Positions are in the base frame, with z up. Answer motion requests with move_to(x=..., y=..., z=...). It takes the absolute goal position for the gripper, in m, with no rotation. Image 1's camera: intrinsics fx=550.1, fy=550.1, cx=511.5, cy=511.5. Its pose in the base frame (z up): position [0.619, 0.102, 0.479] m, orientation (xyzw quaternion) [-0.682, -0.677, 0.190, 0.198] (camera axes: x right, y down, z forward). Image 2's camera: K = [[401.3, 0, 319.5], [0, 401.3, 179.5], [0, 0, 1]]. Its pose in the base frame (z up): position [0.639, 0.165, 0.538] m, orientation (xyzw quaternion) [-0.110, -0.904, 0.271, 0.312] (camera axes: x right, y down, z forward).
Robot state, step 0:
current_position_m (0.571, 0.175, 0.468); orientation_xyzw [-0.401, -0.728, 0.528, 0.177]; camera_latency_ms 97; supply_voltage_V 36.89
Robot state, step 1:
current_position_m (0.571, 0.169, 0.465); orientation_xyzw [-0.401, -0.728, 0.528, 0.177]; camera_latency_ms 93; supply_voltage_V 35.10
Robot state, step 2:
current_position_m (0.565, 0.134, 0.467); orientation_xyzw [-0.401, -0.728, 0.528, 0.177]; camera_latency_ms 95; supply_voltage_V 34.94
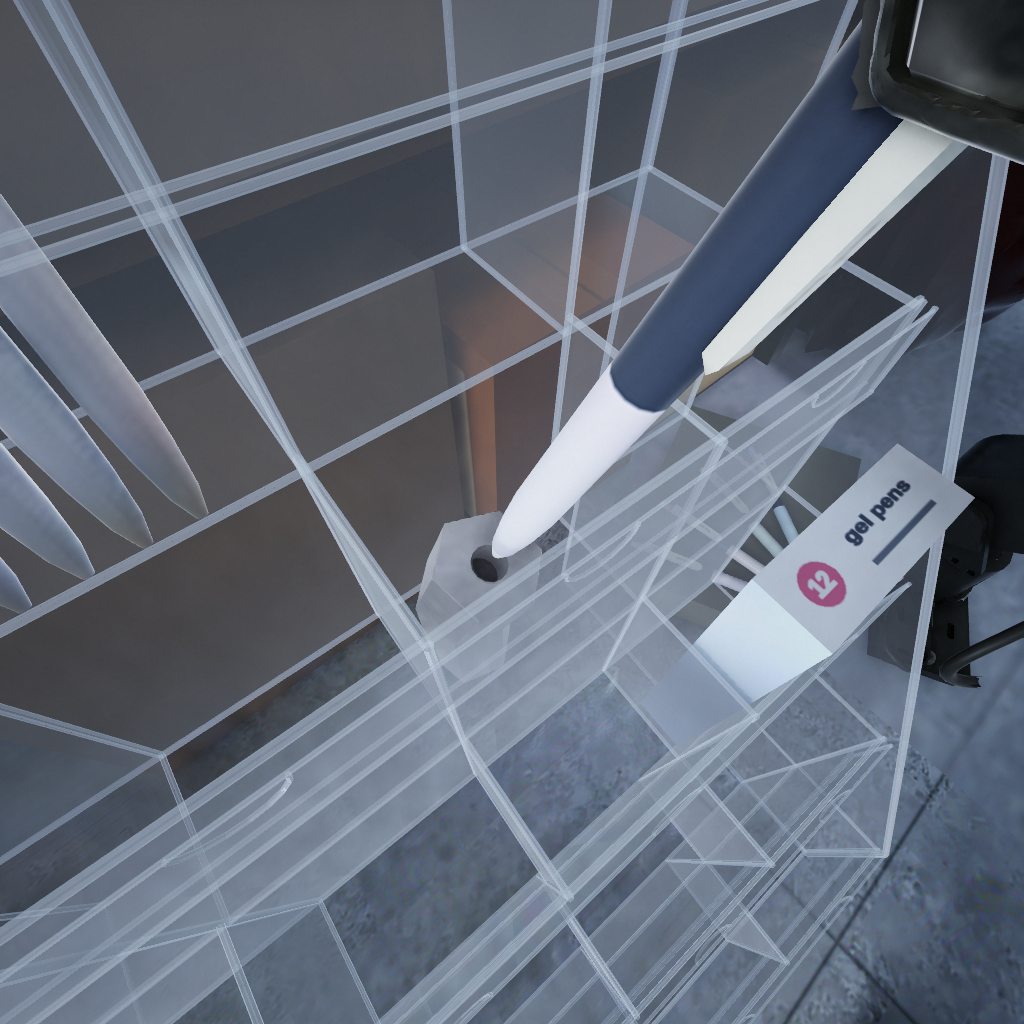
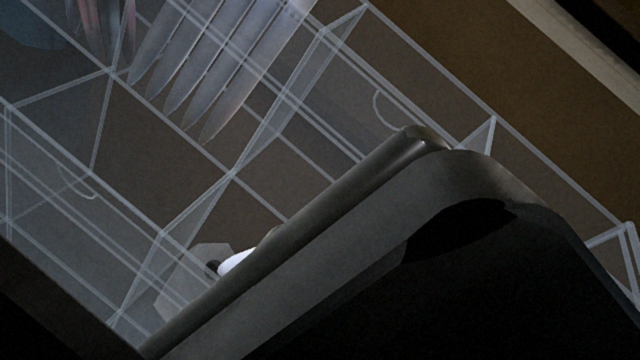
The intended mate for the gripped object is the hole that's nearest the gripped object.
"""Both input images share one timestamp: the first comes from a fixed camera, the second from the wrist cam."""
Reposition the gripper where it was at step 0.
move_to(x=0.571, y=0.175, z=0.468)
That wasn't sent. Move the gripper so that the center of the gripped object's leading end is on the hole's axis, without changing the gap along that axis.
move_to(x=0.567, y=0.133, z=0.467)
